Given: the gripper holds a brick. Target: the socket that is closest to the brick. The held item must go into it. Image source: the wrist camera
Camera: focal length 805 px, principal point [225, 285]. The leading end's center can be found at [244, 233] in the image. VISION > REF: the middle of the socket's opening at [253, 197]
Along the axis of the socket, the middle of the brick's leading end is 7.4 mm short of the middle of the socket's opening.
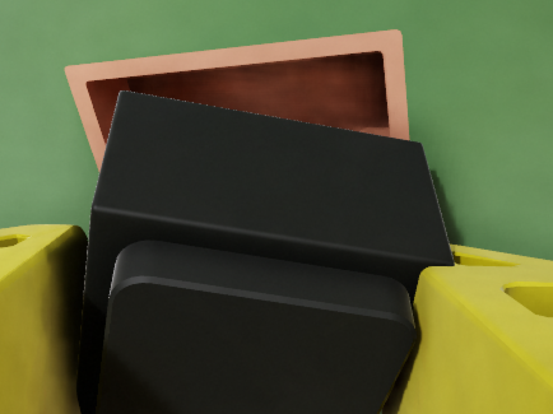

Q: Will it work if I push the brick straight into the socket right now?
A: Not yet. Tilt the brick's rear end 11 deg left, pivoting on its leading end. Turn it 23 deg counterclockwise, as seen from its rear end. Then slide it straight in.
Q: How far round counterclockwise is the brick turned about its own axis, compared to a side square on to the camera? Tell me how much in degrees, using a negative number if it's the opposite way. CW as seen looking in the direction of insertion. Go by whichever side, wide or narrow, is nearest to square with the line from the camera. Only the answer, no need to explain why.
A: -10
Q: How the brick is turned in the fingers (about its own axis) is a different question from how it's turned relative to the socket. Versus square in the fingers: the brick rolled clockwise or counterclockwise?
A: clockwise
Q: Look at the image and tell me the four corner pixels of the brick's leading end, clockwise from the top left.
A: [119, 88], [424, 142], [339, 344], [96, 308]
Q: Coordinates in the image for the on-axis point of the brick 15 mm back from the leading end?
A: [242, 328]
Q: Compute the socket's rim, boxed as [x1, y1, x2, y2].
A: [84, 50, 404, 305]
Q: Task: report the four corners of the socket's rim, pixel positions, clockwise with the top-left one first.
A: [84, 81], [382, 50], [404, 302], [158, 305]
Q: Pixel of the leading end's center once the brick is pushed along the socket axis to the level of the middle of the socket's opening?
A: [256, 198]
